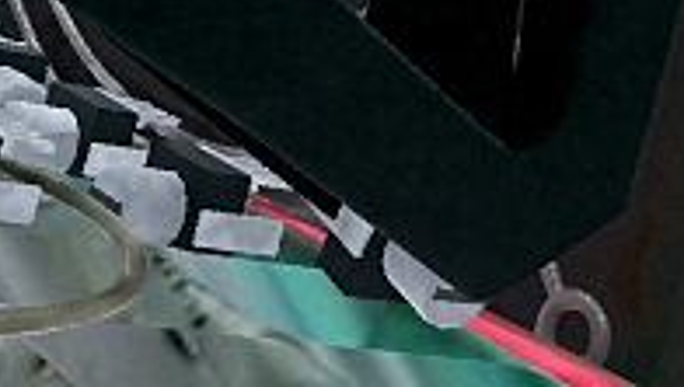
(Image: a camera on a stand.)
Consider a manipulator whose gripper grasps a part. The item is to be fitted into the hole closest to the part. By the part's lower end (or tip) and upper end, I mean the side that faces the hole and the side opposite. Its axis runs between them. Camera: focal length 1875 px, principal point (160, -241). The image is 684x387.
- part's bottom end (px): (377, 284)
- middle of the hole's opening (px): (339, 308)
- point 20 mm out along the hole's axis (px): (406, 59)
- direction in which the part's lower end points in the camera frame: [-0.37, 0.91, 0.20]
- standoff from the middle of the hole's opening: 2.2 mm
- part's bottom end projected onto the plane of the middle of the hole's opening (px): (370, 310)

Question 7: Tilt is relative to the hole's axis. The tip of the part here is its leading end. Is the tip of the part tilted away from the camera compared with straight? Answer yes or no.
yes

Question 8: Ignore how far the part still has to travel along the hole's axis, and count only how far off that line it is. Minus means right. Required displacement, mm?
2.4 mm

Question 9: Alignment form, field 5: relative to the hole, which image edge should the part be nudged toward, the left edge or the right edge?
Left edge

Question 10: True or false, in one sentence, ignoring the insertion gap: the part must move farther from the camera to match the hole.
False, it must not move farther from the camera.

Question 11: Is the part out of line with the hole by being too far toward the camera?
No
